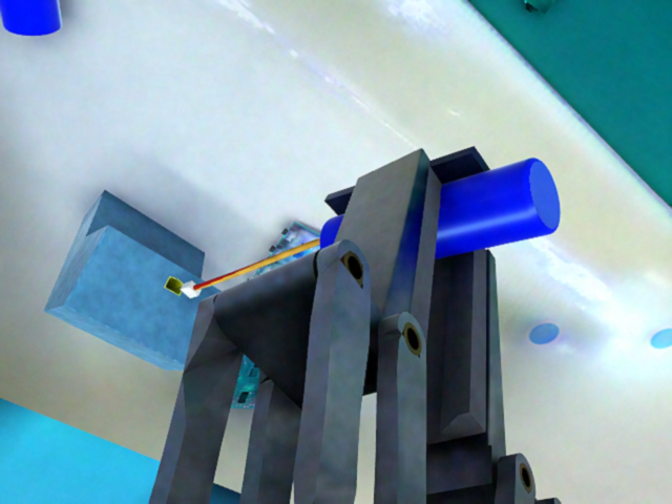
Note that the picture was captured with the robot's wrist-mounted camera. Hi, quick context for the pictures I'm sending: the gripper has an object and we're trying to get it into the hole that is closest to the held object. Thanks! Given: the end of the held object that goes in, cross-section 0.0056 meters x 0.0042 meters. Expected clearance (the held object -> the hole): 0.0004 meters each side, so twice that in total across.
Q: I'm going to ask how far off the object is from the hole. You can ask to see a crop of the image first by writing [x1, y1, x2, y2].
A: [120, 220, 240, 340]
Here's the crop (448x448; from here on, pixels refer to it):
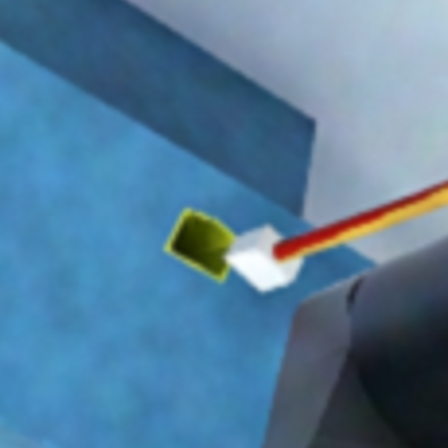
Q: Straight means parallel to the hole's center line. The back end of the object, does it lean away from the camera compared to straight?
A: Yes
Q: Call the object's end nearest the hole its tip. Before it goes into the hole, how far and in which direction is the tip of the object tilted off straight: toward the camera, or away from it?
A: 12° toward the camera
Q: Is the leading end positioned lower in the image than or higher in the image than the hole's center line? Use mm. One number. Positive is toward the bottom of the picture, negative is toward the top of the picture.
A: 3
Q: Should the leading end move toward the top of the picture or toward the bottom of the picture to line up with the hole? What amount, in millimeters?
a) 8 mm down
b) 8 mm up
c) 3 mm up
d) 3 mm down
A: c
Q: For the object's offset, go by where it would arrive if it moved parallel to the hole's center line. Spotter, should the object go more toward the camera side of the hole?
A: Yes
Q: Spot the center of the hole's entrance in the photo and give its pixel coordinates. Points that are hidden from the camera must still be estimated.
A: x=204, y=242
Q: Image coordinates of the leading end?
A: x=249, y=262
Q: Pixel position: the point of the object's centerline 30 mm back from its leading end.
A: x=437, y=213
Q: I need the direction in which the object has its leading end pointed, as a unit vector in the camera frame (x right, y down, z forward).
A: [-0.75, 0.19, 0.63]
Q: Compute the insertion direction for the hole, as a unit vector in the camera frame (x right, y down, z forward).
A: [-0.62, 0.15, 0.77]
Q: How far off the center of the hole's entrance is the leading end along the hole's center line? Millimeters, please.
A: 6 mm
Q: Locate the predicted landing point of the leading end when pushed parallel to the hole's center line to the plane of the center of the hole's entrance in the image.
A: x=226, y=267
